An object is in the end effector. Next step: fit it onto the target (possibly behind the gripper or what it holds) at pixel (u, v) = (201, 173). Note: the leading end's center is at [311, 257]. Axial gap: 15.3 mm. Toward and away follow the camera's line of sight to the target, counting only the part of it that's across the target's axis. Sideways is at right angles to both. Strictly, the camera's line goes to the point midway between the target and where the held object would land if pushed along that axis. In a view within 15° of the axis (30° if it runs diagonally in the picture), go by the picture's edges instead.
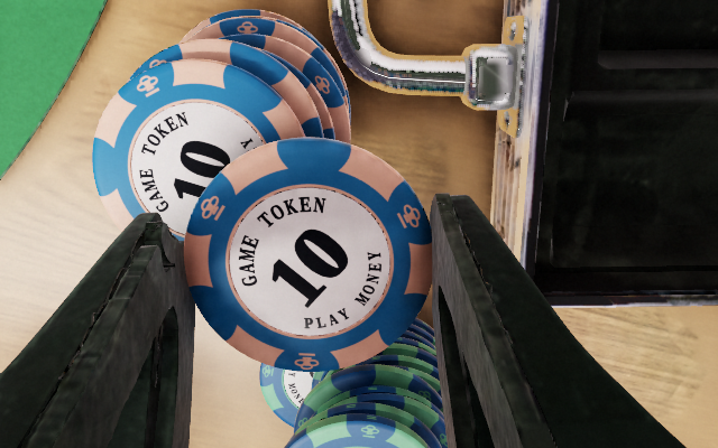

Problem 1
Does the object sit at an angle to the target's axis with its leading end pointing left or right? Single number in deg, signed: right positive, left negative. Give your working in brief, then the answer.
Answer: Leading end at [311, 257]
10 mm back along its center line: [308, 282]
If it were straight, that would be at [306, 282]
The difference has a component of 1.7 px right
At about 6.75 px/mm, that's 1.7 / 6.75 = 0.3 mm
Its tail end leans asin(0.3 / 10) = 2° that way, so its leading end points left
Answer: -2

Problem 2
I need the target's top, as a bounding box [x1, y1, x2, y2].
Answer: [91, 60, 310, 274]

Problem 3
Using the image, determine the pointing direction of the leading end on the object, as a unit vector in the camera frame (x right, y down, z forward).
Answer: [-0.04, -0.32, 0.95]

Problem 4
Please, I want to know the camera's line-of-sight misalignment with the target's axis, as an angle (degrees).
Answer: 20

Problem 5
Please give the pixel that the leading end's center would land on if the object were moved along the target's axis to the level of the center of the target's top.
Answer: [316, 226]

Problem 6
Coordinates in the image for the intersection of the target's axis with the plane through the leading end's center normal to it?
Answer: [177, 196]
